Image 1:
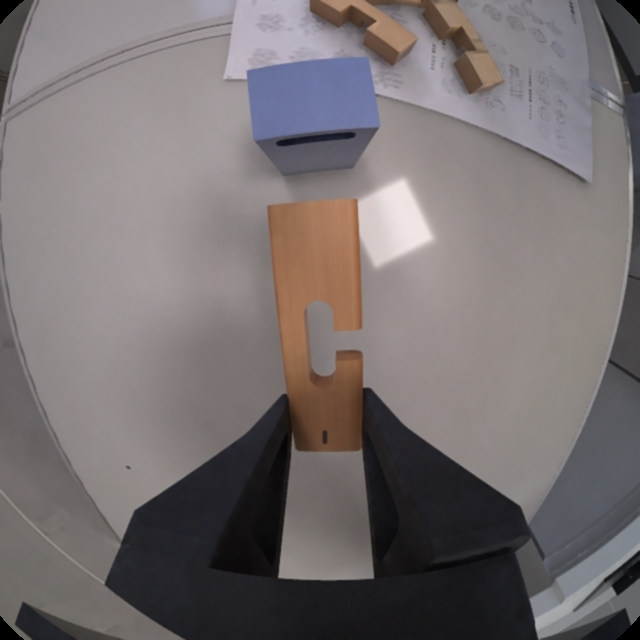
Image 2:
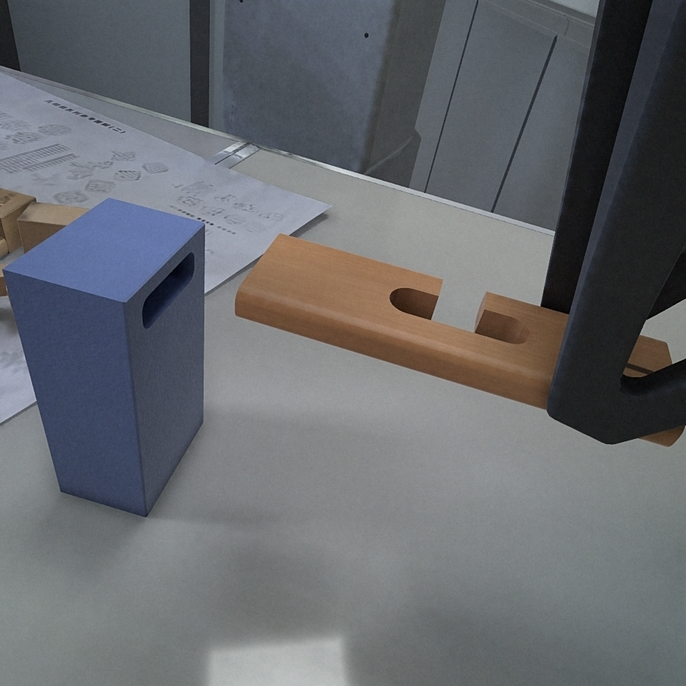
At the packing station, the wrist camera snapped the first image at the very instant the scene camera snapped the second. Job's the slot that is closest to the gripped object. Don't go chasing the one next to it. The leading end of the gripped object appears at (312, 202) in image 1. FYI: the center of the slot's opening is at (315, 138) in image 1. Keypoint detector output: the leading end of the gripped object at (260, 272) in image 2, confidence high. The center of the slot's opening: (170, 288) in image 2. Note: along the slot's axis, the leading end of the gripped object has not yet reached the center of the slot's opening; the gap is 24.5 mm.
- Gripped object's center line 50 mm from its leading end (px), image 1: (322, 352)
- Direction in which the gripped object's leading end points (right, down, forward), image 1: [-0.06, -0.95, -0.31]
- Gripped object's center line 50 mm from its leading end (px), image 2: (471, 334)
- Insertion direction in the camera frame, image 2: [-0.96, -0.26, 0.07]
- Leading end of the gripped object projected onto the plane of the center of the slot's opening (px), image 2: (160, 246)
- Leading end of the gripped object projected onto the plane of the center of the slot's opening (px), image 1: (302, 128)
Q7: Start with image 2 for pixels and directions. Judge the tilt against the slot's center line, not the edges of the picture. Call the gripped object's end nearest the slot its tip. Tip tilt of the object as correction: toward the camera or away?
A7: As correction, the tip should be tilted 3° toward the camera.
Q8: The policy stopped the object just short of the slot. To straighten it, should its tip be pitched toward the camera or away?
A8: Its tip should be pitched toward the camera.
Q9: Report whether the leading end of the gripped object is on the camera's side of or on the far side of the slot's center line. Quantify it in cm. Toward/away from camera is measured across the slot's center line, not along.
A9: Camera's side, 1.2 cm
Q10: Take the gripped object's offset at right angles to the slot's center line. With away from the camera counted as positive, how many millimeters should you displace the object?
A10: 12 mm
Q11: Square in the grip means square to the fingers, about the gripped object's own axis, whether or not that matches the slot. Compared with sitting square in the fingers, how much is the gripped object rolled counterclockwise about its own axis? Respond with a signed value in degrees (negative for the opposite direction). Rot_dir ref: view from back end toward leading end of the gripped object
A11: 3
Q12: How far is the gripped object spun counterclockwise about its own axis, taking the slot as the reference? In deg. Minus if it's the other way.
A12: 5
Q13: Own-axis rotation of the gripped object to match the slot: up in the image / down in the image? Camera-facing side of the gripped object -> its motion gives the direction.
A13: Up
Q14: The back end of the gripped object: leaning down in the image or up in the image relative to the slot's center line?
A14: Down
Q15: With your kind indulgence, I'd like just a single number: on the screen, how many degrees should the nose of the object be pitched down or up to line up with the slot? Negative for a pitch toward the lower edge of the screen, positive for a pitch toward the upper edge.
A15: -2°
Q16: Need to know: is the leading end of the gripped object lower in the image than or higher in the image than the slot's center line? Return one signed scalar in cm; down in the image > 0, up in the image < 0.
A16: -0.9
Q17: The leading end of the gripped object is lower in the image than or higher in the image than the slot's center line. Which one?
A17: Higher
